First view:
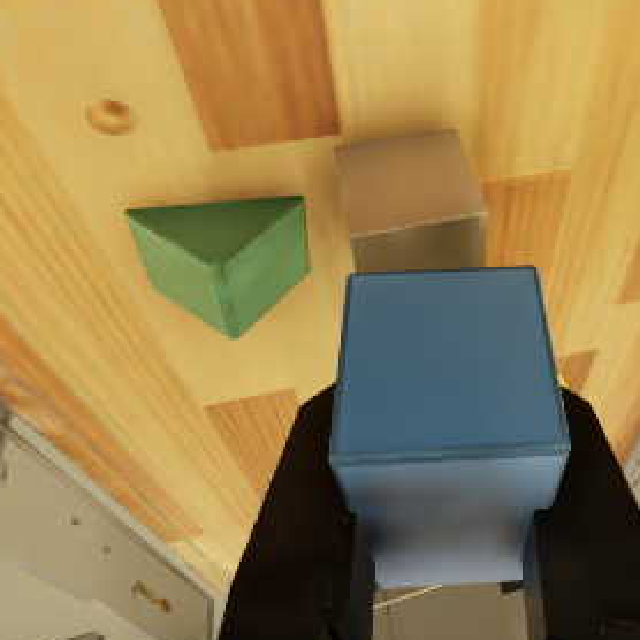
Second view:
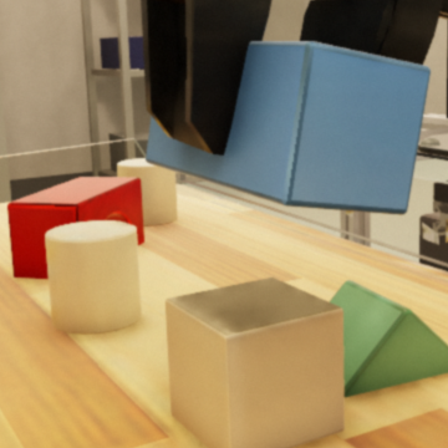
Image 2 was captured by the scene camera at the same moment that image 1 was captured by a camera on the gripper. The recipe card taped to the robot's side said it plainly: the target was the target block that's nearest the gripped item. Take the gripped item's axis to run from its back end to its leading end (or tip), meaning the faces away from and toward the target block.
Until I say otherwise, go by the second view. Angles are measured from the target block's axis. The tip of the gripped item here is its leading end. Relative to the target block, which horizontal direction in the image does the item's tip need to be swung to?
Right

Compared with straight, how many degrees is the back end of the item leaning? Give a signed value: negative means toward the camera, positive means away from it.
+5°

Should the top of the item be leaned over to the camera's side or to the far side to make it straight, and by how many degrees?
To the camera's side, 5 degrees.

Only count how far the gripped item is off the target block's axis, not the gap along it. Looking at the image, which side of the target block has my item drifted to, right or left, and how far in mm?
Right, 3.2 mm

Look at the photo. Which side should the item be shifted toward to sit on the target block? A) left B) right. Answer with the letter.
A

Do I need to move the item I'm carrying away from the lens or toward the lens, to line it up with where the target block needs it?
I need to move it away from the lens.

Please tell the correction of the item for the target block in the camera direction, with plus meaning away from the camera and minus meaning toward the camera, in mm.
+3.1 mm
